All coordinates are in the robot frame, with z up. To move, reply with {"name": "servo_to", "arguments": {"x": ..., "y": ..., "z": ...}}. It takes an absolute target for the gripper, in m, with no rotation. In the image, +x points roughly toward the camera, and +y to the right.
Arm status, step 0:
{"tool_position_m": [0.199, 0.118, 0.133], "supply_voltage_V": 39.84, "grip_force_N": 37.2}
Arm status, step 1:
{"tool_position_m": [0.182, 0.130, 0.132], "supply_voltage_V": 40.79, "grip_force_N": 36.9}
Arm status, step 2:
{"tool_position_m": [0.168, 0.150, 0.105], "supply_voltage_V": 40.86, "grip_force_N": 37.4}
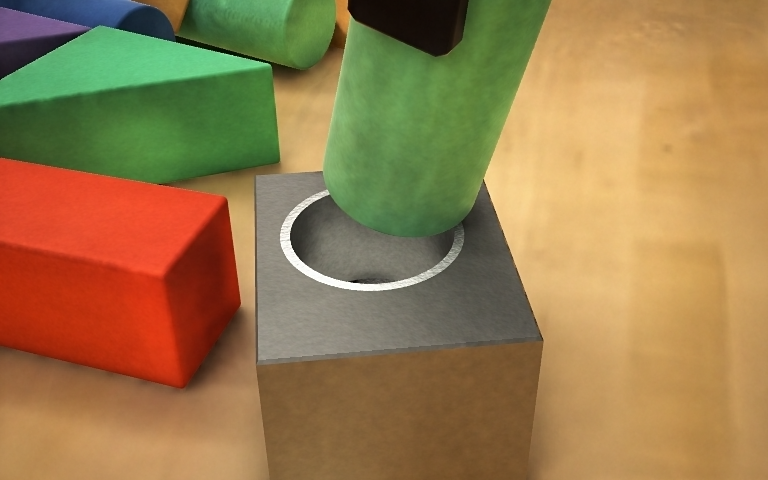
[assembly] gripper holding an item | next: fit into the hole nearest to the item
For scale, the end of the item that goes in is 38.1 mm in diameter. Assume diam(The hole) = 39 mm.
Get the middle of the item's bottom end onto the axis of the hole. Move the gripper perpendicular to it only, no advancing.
{"name": "servo_to", "arguments": {"x": 0.180, "y": 0.142, "z": 0.105}}
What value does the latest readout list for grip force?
37.4 N
